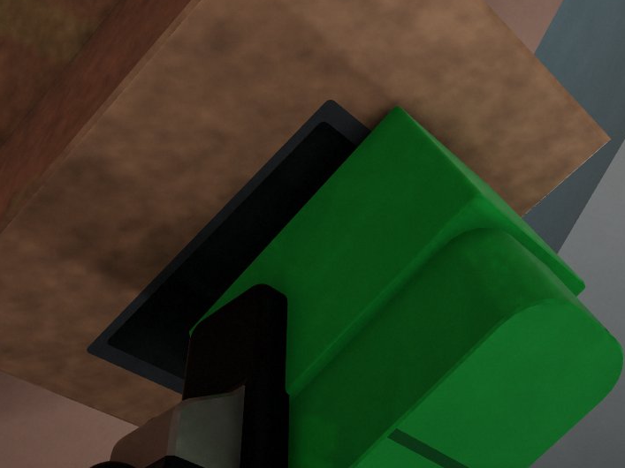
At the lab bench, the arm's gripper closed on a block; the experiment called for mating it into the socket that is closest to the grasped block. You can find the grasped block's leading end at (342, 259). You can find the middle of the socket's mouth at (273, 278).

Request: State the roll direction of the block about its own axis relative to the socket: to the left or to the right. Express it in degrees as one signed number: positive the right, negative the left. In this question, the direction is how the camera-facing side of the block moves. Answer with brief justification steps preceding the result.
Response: Across its leading end, its midline runs from (244, 362) to (447, 148)
Matched to the socket, that would run from (245, 362) to (446, 148)
So it's rolled about 0°
Answer: 0
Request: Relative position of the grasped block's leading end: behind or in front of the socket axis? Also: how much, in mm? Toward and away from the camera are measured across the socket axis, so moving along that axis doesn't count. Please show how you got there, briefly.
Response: Leading end at (342, 259), socket at (273, 278)
Gap along the axis ≈ 4.2 mm
Pushed straight in, it lands at (337, 247)
Its miss has a component of 10.1 px toward the viewer
Scale that way ≈ 3.59 px/mm
Offset = 10.1 / 3.59 = 2.8 mm
Answer: in front, 2.8 mm
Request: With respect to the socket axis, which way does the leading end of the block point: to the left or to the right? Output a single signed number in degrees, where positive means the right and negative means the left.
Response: -4
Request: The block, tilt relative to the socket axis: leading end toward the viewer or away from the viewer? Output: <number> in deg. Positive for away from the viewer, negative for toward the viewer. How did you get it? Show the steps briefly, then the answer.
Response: If it were straight, the block would be seen about 41° from end-on
It's seen about 37° from end-on
Its back end leans 41 - 37 = 4° toward the viewer, so its leading end points away from the viewer
Answer: 4
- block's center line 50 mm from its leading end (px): (433, 432)
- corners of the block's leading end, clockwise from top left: (396, 103), (493, 189), (297, 390), (187, 332)
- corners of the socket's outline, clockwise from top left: (323, 119), (442, 213), (234, 403), (104, 343)
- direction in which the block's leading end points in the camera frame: [-0.28, -0.48, 0.83]
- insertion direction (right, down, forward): [-0.22, -0.56, 0.79]
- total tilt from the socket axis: 6°
